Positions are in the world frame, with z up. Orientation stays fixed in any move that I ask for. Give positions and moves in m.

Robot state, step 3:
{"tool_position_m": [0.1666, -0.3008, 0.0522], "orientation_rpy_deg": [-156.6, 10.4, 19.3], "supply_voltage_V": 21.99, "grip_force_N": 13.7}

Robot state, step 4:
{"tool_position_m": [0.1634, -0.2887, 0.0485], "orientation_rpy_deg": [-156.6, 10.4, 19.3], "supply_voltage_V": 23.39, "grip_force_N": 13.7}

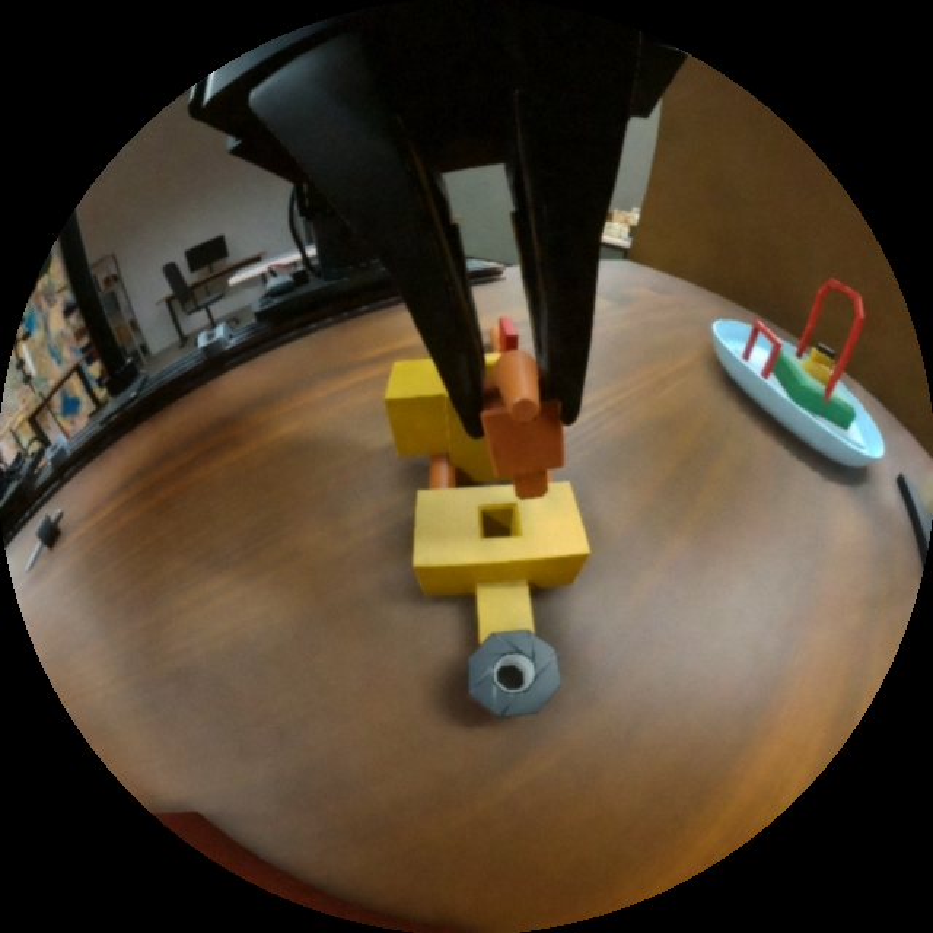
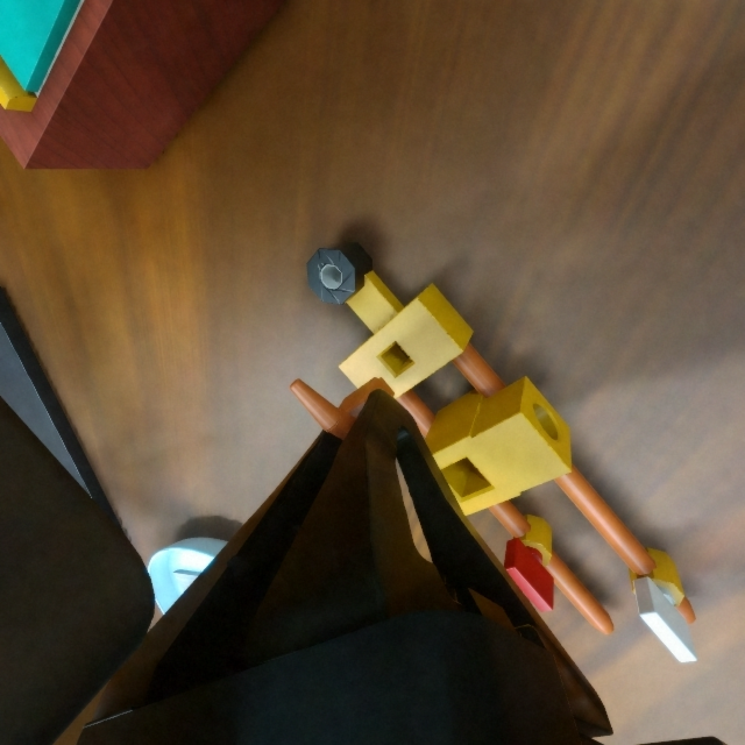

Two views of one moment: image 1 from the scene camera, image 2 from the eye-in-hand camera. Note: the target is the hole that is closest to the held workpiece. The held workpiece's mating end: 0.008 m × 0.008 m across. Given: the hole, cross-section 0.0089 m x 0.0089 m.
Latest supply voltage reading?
23.39 V

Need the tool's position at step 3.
[0.1666, -0.3008, 0.0522]

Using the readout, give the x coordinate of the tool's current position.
0.1634
